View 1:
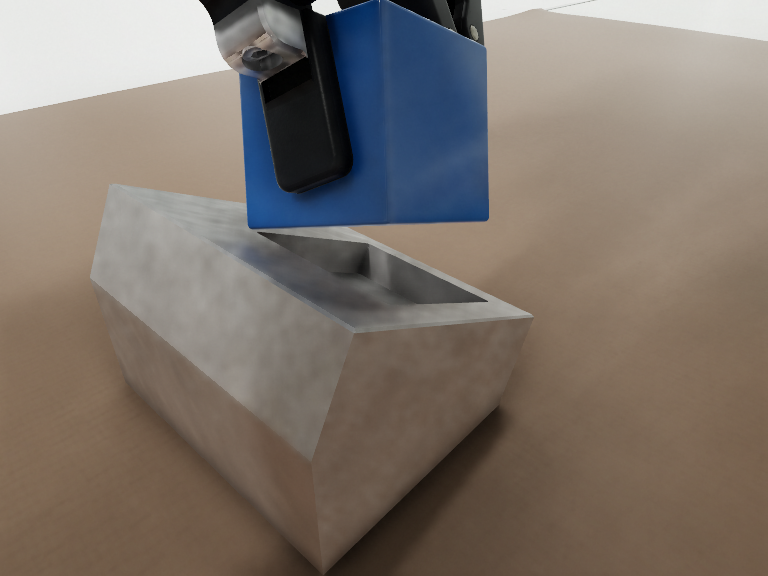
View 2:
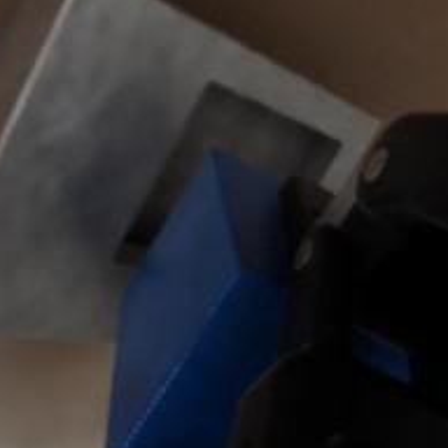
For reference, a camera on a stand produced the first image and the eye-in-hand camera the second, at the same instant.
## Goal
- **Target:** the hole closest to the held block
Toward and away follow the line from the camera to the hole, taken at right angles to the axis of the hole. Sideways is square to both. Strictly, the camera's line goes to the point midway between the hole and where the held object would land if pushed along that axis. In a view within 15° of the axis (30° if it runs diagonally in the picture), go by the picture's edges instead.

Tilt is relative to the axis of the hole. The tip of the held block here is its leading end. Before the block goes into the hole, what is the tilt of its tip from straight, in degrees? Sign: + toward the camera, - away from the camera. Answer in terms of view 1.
+7.8°
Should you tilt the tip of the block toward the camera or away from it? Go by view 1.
away
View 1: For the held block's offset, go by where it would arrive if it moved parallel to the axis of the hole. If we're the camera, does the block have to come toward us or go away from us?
away from us
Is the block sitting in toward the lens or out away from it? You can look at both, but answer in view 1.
in
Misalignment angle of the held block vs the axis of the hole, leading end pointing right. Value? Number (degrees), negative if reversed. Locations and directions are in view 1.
20.3
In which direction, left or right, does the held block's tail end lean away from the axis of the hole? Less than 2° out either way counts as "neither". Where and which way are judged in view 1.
Left
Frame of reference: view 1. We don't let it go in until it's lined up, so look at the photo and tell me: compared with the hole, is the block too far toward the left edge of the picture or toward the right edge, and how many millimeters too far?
Toward the left edge, 5.2 mm
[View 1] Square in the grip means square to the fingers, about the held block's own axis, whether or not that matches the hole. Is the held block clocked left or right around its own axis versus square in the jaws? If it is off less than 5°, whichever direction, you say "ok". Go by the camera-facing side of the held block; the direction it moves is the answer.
ok
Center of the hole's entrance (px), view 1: [376, 267]
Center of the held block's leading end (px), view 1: [371, 225]
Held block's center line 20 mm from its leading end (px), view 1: [369, 153]
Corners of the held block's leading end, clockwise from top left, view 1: [245, 230], [388, 224], [491, 221], [360, 226]
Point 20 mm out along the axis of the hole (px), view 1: [397, 204]
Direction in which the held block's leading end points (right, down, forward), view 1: [0.03, 0.99, 0.10]
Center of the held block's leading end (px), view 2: [246, 259]
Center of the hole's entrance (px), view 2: [237, 197]
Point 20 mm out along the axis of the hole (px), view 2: [276, 237]
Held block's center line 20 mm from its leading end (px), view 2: [259, 309]
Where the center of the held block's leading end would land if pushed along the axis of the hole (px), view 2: [223, 232]
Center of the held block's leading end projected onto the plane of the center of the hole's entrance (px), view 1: [357, 269]
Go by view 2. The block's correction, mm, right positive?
9.4 mm
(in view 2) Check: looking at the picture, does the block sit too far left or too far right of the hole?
Too far left
